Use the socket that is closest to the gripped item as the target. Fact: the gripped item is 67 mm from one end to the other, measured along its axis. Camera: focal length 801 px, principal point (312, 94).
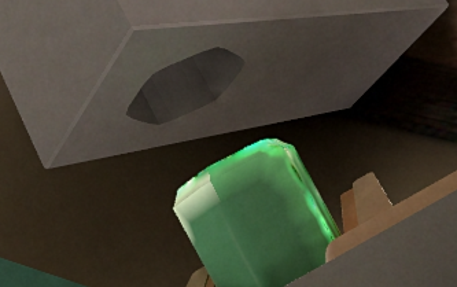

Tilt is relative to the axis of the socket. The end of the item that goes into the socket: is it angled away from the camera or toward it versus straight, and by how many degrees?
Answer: Toward the camera, 11°
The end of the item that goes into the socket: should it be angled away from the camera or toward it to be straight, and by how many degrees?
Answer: Away from the camera, 11°
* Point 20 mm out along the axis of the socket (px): (234, 173)
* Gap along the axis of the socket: 18.4 mm
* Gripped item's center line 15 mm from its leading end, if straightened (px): (265, 230)
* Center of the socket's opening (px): (187, 87)
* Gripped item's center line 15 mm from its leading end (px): (265, 233)
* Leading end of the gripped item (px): (226, 159)
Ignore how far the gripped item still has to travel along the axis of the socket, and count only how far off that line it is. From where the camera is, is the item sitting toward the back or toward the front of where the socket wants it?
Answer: front
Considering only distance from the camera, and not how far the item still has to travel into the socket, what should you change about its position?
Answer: Move it farther from the camera
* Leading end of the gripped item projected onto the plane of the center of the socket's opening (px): (182, 79)
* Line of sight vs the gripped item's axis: 82 degrees
